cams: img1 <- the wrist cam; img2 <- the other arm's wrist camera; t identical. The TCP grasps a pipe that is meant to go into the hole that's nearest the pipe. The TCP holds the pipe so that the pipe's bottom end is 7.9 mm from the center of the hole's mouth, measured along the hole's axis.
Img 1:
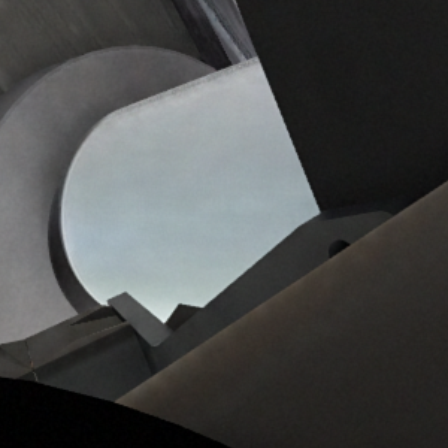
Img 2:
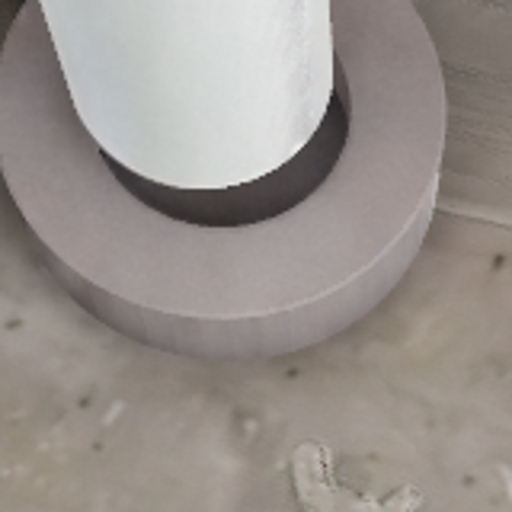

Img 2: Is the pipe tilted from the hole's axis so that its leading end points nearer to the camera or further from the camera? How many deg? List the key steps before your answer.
If it were straight, the pipe would be seen about 33° from end-on
It's seen about 38° from end-on
Its back end leans 38 - 33 = 5° further from the camera, so its leading end points nearer to the camera
=> Nearer, 5°
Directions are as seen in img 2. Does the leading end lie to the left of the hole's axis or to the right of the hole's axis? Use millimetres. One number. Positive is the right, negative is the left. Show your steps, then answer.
Leading end at x=202, y=73, hole at x=220, y=105
Gap along the axis ≈ 7.9 mm
Pushed straight in, it lands at x=204, y=89
Its miss has a component of 14.1 px to the left
Scale that way ≈ 3.49 px/mm
Offset = 14.1 / 3.49 = 4.0 mm
=> -4.0
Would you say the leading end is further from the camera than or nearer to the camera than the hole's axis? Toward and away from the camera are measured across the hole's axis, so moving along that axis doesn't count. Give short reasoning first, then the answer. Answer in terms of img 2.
Img 2: leading end at x=202, y=73, hole at x=220, y=105
Img 1: leading end at x=156, y=210, hole at x=148, y=228
Let g be the gap along the axis, d the offset away from img 2's camera, and s the offset to the right in img 2
s ≈ -4.0 mm
In img 2 it looks 8.6 mm out along the axis: 0.53 g + 0.85 d + 0.01 s = 8.6
In img 1 it looks -6.4 mm across the axis (down is positive): -0.92 d + 0.4 s = -6.4
Solving: g = 7.9 mm, d = 5.2 mm
=> Further
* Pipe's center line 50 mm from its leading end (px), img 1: x=237, y=197
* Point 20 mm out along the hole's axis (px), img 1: x=176, y=230
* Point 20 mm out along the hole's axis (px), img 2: x=215, y=63
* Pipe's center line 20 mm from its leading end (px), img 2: x=193, y=24
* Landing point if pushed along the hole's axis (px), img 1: x=145, y=210
